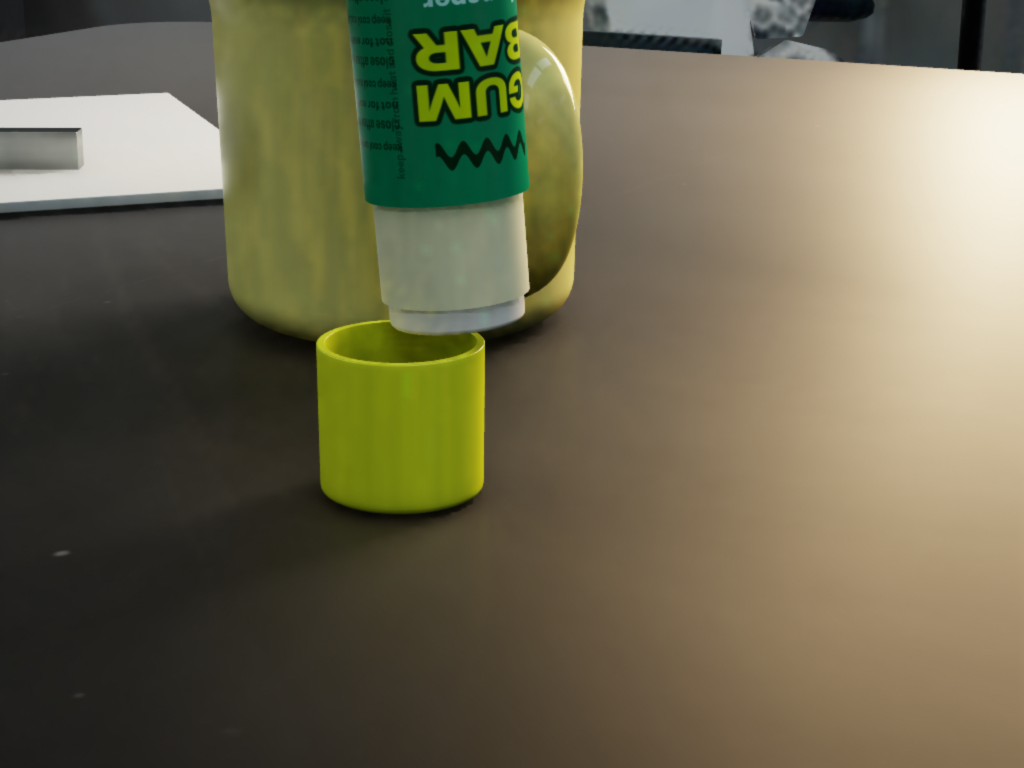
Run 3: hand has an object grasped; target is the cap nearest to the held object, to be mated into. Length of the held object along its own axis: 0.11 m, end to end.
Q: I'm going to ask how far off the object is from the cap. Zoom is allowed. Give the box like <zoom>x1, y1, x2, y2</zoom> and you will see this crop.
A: <zoom>290, 0, 900, 610</zoom>
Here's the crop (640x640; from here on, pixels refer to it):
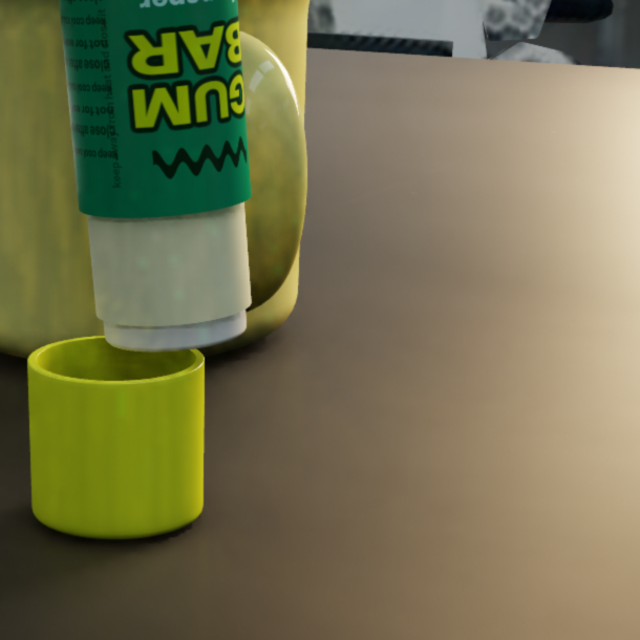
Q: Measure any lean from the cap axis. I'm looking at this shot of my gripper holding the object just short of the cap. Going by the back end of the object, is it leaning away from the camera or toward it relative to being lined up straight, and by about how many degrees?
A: Away from the camera, 2°
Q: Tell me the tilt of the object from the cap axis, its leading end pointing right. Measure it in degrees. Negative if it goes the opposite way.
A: 5
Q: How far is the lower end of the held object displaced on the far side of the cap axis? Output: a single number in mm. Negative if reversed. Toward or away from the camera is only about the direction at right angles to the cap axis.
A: 3.1
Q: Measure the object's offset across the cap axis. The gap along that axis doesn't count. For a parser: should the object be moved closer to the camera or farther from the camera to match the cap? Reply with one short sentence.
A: It should be moved closer to the camera.
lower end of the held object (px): (176, 335)
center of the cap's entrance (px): (116, 358)
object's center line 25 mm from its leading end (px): (164, 193)
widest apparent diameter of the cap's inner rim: 159 px
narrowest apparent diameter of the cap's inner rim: 43 px
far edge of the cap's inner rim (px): (117, 337)
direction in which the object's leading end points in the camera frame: [0.07, 0.96, 0.27]
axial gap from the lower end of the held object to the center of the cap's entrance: 3.2 mm
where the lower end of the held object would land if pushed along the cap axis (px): (176, 353)
